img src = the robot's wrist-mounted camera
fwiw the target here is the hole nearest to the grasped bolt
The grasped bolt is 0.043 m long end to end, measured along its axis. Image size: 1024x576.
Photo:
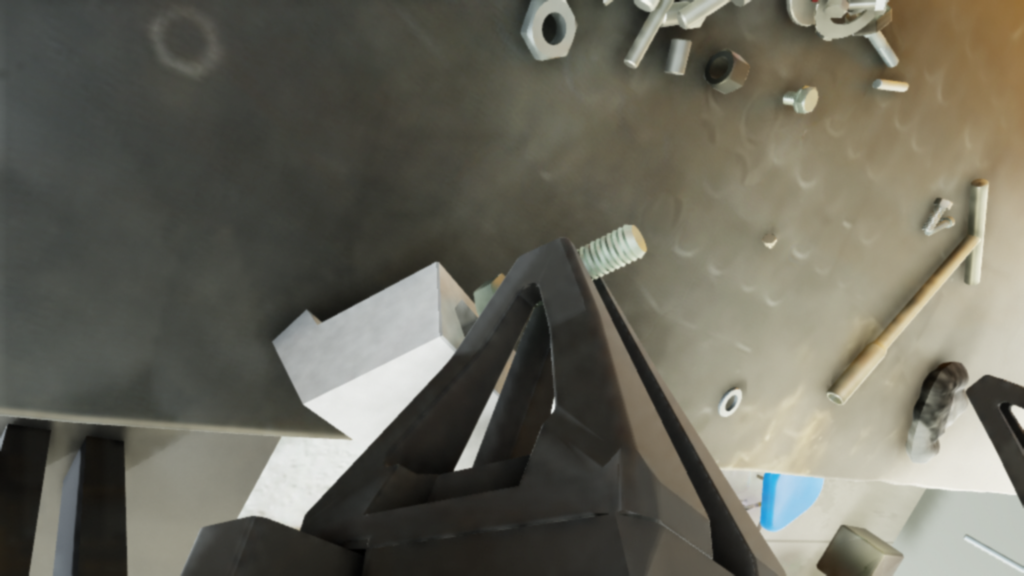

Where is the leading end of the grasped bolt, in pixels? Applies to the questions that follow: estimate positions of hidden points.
[490, 310]
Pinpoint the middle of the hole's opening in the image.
[472, 328]
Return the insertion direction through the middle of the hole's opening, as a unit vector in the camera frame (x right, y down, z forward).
[-0.87, 0.44, 0.23]
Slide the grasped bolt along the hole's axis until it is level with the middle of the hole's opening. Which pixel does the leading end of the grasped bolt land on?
[469, 321]
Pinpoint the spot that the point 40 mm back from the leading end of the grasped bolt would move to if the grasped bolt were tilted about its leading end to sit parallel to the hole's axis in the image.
[632, 240]
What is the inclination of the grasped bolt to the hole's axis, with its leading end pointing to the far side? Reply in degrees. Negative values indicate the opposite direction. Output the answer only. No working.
15
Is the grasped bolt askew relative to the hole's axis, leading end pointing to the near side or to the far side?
Far side
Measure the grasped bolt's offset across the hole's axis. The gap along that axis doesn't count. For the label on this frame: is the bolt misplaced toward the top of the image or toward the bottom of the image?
Top
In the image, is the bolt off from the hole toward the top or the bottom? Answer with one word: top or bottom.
top
